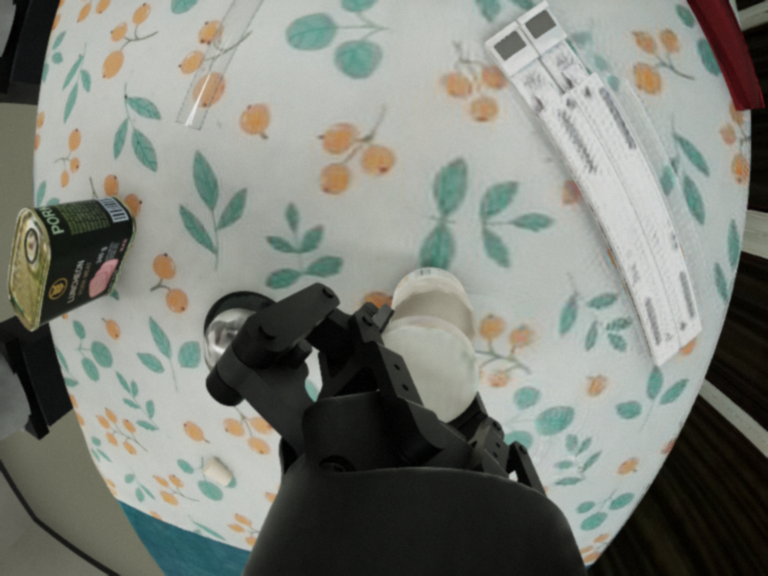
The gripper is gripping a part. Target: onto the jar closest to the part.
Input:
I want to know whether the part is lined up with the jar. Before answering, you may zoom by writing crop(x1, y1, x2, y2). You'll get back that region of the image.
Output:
crop(330, 230, 550, 450)
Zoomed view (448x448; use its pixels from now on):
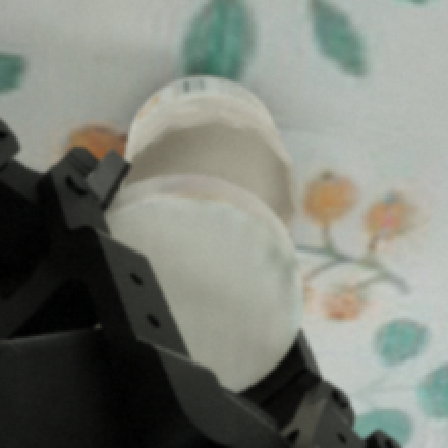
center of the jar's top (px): (210, 205)
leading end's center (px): (182, 282)
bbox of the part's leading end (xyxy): [66, 174, 298, 375]
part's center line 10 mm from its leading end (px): (182, 304)
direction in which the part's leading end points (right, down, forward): [0.09, -0.28, 0.96]
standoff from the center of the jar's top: 27.2 mm
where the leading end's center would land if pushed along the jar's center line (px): (180, 233)
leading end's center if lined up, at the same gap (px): (216, 251)
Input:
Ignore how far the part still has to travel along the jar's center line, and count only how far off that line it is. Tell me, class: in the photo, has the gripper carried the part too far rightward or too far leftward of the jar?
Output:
It has carried it too far leftward.
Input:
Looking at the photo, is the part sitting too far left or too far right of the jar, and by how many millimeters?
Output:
Too far left, 8.5 mm
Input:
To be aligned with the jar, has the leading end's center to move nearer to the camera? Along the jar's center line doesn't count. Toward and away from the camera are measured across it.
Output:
yes
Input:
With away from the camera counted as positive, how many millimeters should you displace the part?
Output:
-7.6 mm
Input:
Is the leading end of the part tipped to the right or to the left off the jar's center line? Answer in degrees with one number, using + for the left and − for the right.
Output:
-1
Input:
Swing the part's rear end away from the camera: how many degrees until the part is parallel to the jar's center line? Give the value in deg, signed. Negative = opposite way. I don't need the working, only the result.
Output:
0
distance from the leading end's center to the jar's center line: 11.4 mm
